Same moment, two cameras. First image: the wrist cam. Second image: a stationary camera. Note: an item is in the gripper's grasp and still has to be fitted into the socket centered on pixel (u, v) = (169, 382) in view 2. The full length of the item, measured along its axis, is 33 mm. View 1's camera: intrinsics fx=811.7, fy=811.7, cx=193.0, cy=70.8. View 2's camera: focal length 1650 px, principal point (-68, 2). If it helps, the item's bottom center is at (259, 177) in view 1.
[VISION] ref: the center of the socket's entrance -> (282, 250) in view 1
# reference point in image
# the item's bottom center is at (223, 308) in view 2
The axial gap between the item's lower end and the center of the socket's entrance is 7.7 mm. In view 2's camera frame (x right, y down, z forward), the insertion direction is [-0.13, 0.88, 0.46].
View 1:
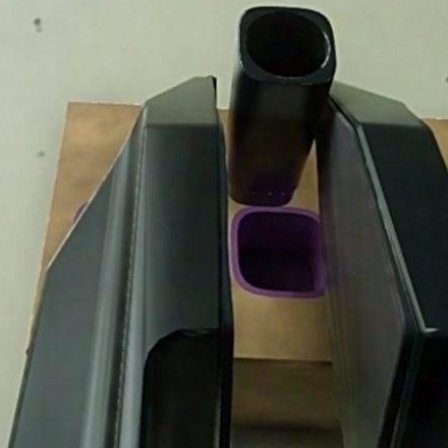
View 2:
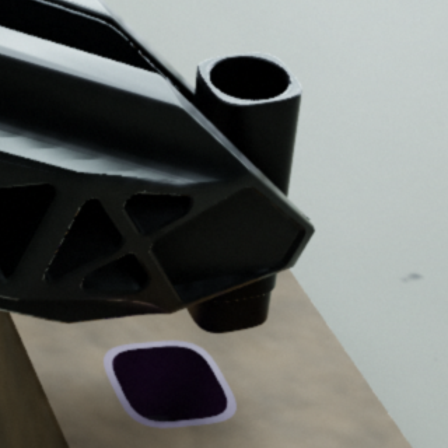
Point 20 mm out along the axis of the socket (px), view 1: (301, 172)
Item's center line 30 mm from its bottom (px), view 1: (284, 58)
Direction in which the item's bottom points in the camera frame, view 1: [-0.03, 0.56, 0.83]
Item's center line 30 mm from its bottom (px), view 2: (247, 100)
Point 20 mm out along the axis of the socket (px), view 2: (202, 249)
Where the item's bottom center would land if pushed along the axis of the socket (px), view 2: (210, 357)
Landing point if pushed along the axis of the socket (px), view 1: (253, 206)
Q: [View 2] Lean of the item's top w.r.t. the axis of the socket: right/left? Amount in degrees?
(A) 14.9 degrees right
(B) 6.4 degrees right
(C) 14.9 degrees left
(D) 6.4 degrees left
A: D
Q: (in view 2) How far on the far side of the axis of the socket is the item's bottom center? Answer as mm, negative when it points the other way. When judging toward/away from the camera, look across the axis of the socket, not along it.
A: 7
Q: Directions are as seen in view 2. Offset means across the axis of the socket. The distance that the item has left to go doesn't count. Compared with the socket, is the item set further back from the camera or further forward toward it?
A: Further back
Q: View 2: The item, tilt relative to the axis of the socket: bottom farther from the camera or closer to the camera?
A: Farther
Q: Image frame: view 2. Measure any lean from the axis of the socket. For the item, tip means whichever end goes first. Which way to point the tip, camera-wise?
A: Toward the camera.
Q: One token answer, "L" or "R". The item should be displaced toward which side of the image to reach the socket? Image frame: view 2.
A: L
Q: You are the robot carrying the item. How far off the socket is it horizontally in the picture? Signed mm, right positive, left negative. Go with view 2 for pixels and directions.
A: +4 mm
